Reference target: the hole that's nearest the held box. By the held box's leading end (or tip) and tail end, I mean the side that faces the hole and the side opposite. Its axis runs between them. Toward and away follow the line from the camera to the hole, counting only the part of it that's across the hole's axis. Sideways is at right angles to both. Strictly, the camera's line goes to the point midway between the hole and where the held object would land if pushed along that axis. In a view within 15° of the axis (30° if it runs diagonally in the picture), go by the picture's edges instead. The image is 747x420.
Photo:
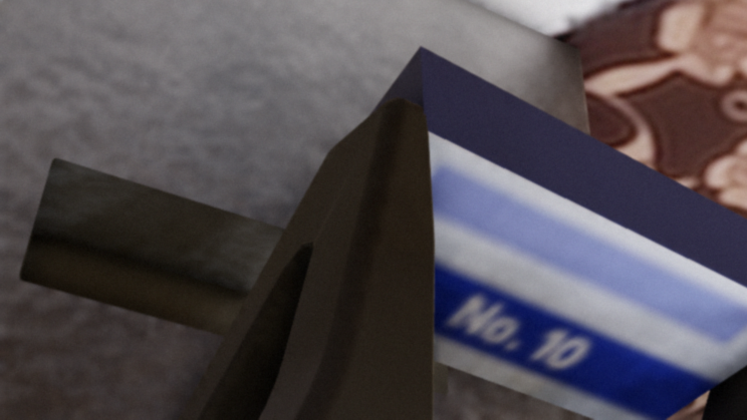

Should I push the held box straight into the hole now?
No. Swing the held box's tail end 9° towards the camera, pivoting on its leading end. Move the held box 23 mm left. Then push it straight in.
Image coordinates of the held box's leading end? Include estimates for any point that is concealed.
(474, 334)
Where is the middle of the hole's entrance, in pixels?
(258, 281)
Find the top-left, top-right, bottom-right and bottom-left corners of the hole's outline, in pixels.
(52, 156), (446, 279), (448, 395), (17, 283)
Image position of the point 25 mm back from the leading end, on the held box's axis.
(613, 204)
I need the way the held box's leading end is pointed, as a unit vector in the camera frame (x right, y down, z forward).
[-0.60, 0.63, 0.49]
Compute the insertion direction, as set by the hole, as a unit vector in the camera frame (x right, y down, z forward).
[-0.54, 0.57, 0.61]
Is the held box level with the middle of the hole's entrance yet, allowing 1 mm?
No
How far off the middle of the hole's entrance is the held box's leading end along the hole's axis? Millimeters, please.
20 mm
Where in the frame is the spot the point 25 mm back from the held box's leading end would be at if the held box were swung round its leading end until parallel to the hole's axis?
(601, 221)
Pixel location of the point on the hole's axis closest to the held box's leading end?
(328, 196)
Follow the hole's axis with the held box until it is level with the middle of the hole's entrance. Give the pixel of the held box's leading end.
(391, 407)
